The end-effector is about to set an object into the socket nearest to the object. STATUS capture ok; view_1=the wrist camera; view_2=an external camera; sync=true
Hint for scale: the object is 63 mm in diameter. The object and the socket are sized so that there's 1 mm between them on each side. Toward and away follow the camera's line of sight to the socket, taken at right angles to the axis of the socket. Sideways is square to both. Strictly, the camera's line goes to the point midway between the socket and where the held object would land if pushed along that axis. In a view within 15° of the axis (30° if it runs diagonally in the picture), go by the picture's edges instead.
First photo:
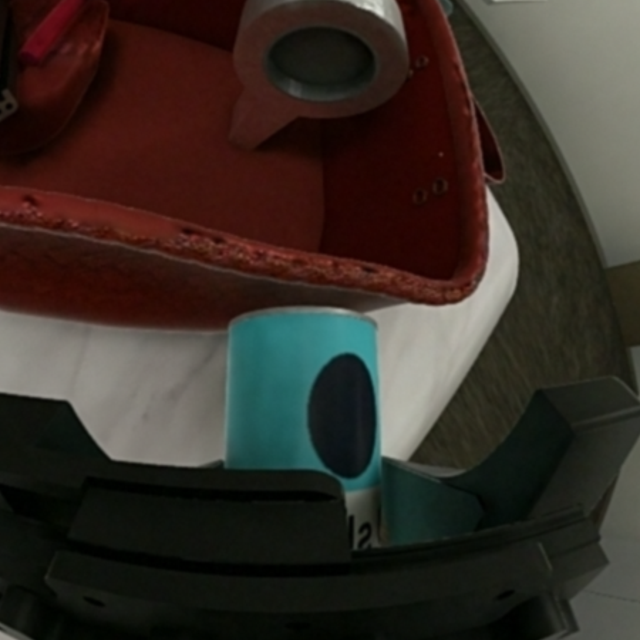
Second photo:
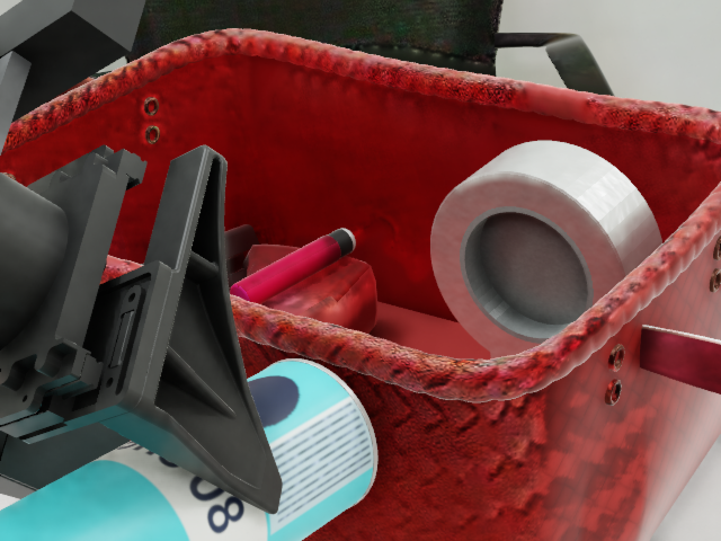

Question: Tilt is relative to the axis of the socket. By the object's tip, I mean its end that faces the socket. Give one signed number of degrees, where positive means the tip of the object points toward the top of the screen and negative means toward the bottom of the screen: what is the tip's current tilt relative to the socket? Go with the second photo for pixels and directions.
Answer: -7
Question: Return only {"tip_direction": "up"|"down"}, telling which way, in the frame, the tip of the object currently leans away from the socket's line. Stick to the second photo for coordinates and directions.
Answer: {"tip_direction": "down"}
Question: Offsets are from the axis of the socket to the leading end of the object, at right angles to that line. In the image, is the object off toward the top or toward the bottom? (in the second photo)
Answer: Top
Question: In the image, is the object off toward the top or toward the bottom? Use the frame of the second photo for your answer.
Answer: Top
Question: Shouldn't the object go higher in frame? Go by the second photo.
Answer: No
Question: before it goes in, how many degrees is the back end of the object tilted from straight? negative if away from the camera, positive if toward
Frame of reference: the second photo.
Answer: +6°
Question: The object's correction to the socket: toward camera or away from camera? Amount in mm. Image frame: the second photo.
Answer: Toward camera, 1 mm.
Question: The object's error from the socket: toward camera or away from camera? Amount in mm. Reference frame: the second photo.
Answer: Away from camera, 1 mm.
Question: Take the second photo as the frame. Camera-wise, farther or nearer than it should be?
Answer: Farther
